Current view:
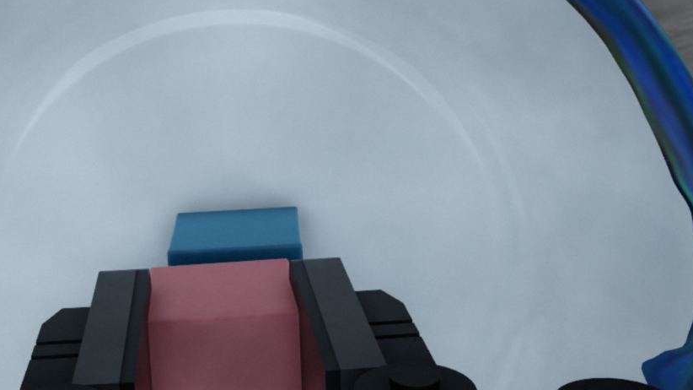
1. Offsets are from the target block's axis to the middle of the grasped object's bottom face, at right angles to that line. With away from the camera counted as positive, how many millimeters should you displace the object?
-1 mm

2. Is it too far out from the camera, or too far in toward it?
Too far out from the camera, 1 mm.

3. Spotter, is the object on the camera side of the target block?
No

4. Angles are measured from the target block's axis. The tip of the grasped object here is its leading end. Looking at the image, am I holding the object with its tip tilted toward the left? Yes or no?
Yes

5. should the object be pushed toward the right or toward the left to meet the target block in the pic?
toward the right

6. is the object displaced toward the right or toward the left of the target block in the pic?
toward the left

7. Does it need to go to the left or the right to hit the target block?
right
